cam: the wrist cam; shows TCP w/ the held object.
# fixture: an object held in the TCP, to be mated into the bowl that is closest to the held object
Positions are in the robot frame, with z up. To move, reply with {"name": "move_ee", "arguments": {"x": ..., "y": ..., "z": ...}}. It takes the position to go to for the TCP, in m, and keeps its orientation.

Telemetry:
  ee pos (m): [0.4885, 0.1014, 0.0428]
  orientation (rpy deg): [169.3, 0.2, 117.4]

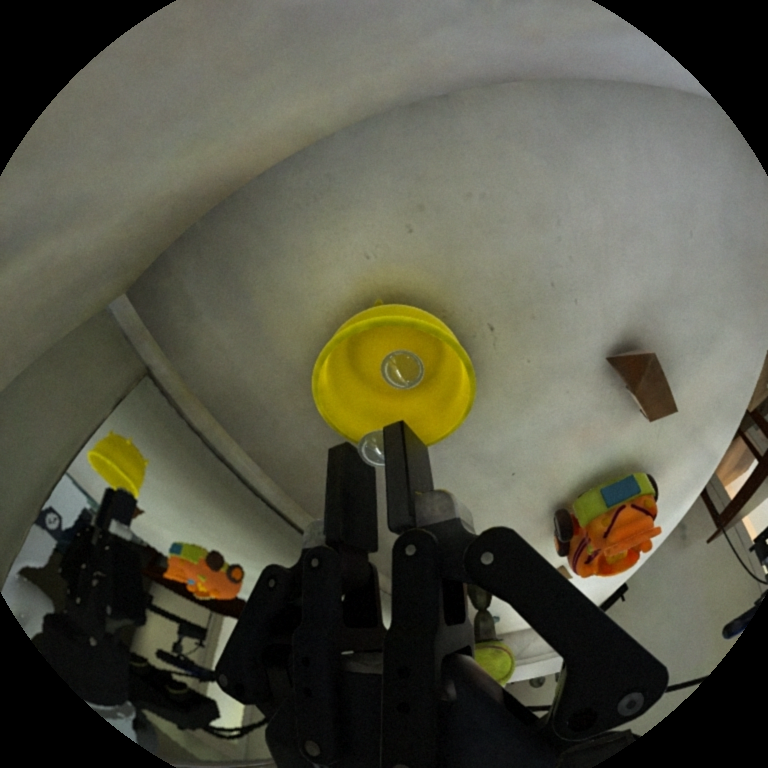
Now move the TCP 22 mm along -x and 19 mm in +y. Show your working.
Now at [0.4885, 0.1014, 0.0428]
Move by [-0.0220, 0.0190, 0.0000]
x: 0.4885 - 0.0220 = 0.4665
y: 0.1014 + 0.0190 = 0.1204
z: 0.0428 + 0.0000 = 0.0428
Answer: {"name": "move_ee", "arguments": {"x": 0.4665, "y": 0.1204, "z": 0.0428}}
